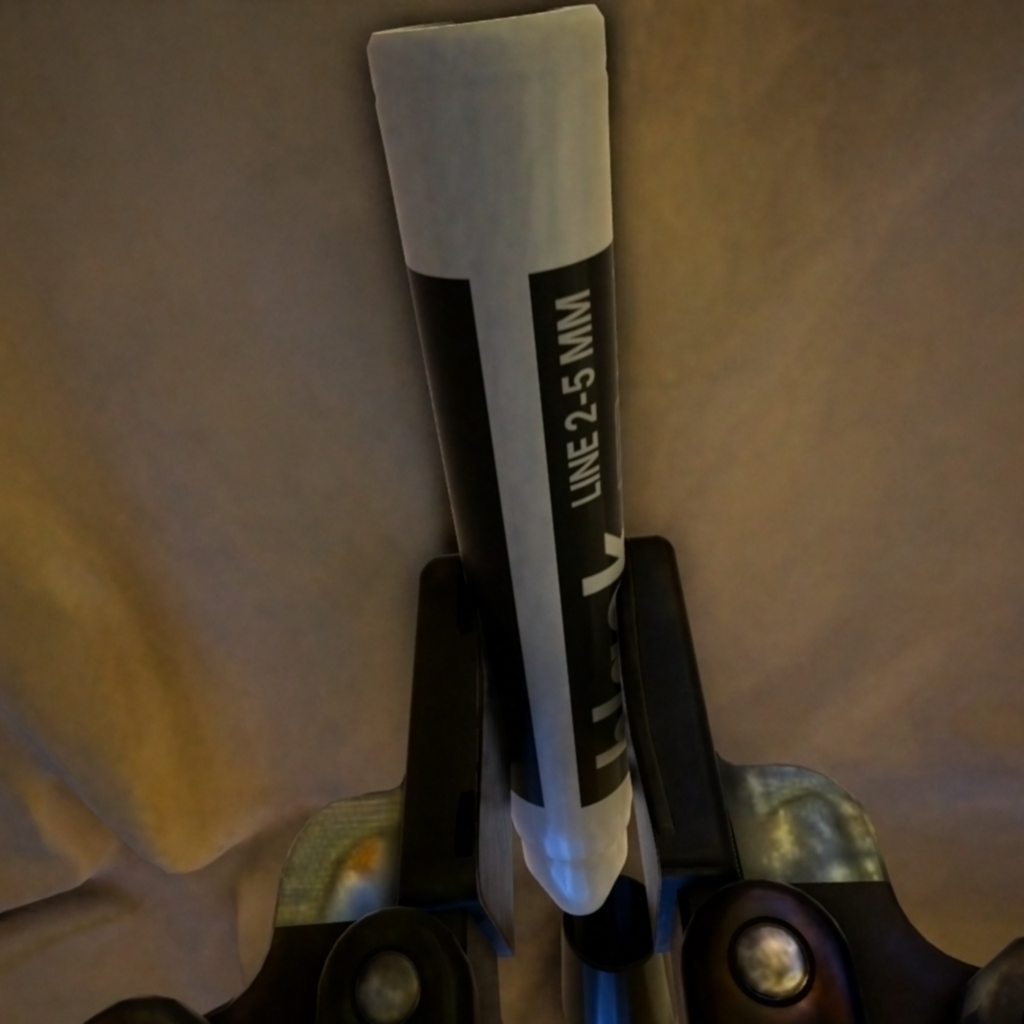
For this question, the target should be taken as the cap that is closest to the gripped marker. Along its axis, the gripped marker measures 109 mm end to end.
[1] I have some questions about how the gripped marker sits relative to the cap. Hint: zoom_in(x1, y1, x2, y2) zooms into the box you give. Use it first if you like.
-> zoom_in(340, 554, 810, 1024)
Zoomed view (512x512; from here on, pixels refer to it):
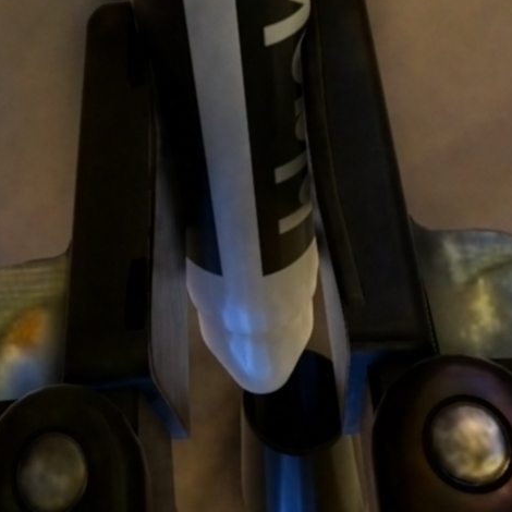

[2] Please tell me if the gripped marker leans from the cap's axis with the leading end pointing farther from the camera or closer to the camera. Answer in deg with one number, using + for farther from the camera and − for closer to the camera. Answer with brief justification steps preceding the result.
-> If it were straight, the gripped marker would be seen about 34° from end-on
It's seen about 33° from end-on
Its back end leans 34 - 33 = 1° closer to the camera, so its leading end points farther from the camera
Final answer: 1

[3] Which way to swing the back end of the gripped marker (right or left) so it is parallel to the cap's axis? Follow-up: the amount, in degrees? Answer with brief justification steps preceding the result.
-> Leading end at [261, 364]
50 mm back along its center line: [229, 76]
If it were straight, that would be at [226, 73]
The difference has a component of 2.3 px right
At about 9.61 px/mm, that's 2.3 / 9.61 = 0.2 mm
Its back end leans asin(0.2 / 50) = 0° that way
Final answer: 0 deg

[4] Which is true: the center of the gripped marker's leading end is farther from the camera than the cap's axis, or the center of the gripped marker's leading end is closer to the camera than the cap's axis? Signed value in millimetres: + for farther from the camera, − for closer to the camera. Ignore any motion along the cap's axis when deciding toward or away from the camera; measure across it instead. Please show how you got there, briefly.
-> Leading end at [261, 364], cap at [297, 397]
Gap along the axis ≈ 11.0 mm
Pushed straight in, it lands at [266, 412]
Its miss has a component of 13.2 px closer to the camera
Scale that way ≈ 6.81 px/mm
Offset = 13.2 / 6.81 = 1.9 mm
Final answer: -1.9

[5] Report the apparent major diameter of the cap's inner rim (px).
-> 104 px

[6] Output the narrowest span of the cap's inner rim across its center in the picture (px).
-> 97 px

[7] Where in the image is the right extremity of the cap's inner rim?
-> [349, 393]

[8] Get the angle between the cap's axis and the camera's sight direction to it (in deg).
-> 32 deg

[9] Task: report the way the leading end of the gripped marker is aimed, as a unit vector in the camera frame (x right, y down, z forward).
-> [0.11, 0.84, 0.53]

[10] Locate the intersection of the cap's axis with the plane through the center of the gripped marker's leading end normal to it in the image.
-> [293, 349]
